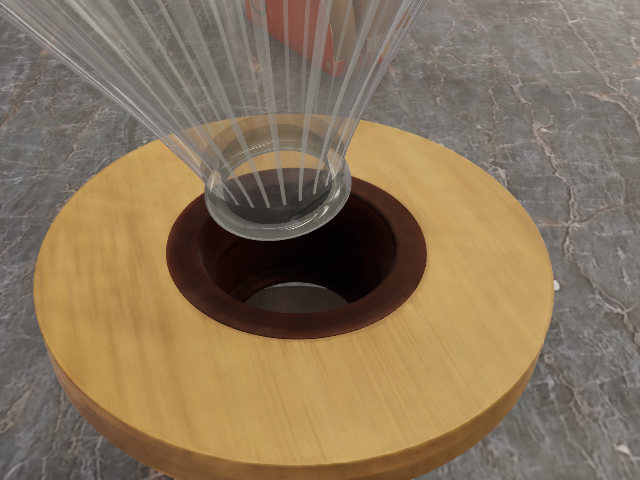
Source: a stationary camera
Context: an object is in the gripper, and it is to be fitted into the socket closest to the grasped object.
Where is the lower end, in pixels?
(278, 189)
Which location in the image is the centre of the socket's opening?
(297, 241)
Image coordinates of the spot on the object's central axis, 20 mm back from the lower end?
(265, 119)
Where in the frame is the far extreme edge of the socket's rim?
(296, 183)
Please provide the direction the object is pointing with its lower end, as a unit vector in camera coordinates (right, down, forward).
[0.10, 0.67, 0.73]
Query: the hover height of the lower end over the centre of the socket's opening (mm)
13.5
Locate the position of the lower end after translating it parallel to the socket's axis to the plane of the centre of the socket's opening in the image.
(279, 234)
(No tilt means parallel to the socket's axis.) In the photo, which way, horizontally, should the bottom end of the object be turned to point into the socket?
Left
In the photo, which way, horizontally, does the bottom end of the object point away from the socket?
Right
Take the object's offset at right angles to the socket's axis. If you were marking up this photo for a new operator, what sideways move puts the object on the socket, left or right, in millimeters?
Right, 4.4 mm
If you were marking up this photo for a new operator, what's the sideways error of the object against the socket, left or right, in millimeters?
Left, 4.4 mm
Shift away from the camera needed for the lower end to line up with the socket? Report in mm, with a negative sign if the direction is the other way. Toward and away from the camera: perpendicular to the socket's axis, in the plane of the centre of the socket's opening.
-2.5
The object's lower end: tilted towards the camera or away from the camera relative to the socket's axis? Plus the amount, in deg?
6.8° away
